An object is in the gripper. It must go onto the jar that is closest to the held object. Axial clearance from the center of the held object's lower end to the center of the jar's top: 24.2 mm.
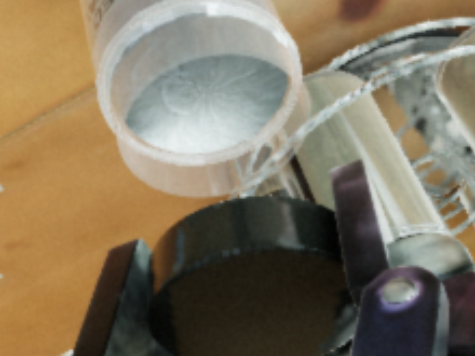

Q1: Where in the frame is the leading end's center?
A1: (258, 269)

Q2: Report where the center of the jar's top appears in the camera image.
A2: (219, 132)

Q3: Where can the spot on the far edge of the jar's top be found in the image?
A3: (239, 191)

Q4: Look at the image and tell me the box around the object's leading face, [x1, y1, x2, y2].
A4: [148, 194, 361, 326]

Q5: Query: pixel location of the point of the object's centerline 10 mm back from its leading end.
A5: (263, 309)

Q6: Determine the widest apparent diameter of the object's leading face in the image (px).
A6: 215 px

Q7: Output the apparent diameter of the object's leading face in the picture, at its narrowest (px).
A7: 130 px

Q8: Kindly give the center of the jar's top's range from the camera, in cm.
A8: 12.5 cm

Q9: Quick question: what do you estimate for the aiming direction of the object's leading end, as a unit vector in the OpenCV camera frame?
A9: [-0.18, -0.77, 0.61]

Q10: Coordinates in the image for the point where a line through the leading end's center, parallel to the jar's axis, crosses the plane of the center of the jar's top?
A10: (230, 184)

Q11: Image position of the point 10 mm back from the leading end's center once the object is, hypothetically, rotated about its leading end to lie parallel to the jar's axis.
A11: (272, 309)

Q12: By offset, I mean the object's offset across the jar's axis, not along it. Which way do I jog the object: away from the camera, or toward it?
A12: toward

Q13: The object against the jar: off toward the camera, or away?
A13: away

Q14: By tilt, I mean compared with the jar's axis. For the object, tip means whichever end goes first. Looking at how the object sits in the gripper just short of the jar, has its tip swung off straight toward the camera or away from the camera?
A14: Its tip has swung 6° away from the camera.

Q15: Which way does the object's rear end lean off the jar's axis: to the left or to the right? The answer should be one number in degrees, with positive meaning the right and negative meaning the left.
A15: -9
